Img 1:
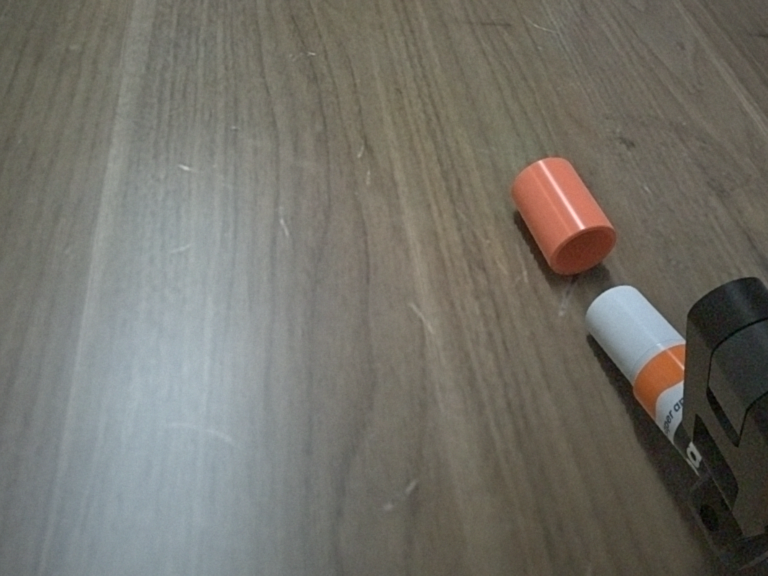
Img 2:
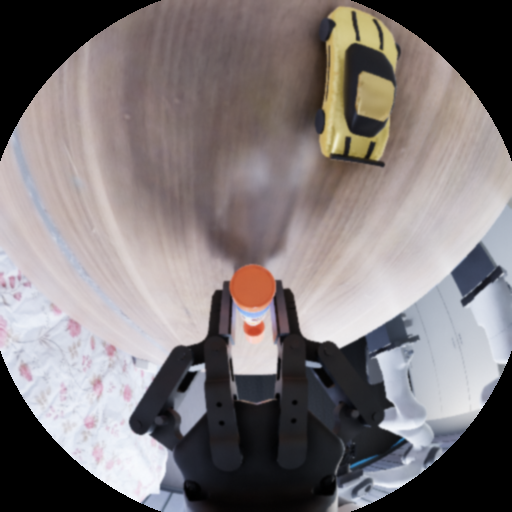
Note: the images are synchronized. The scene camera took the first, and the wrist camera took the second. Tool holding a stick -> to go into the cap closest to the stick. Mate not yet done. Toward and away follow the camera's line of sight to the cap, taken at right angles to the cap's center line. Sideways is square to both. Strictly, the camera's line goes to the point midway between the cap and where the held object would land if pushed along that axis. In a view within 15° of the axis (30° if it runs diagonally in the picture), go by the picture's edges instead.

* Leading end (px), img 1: [612, 310]
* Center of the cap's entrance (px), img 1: [583, 251]
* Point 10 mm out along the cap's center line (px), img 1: [597, 272]
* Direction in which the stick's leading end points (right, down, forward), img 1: [-0.30, -0.58, 0.76]
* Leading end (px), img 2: [253, 316]
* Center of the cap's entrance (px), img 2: [253, 326]
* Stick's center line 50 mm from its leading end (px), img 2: [253, 307]
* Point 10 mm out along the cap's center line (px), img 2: [253, 323]
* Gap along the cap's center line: 23.5 mm
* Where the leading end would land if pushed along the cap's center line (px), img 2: [253, 323]
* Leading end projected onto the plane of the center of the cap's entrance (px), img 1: [580, 258]
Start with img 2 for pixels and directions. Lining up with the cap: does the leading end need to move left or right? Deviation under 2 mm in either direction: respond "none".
none
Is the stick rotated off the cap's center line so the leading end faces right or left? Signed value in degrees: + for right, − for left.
0
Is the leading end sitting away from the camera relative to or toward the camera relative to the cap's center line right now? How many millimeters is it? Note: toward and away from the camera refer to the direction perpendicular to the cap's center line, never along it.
Away, 3.9 mm
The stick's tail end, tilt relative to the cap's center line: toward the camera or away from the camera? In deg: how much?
Toward, 14°
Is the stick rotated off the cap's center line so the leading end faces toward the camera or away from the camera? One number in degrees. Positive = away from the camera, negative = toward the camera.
14
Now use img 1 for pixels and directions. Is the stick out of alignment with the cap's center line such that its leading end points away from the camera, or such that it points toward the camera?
Away
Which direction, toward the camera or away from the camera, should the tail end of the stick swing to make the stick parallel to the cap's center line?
Away
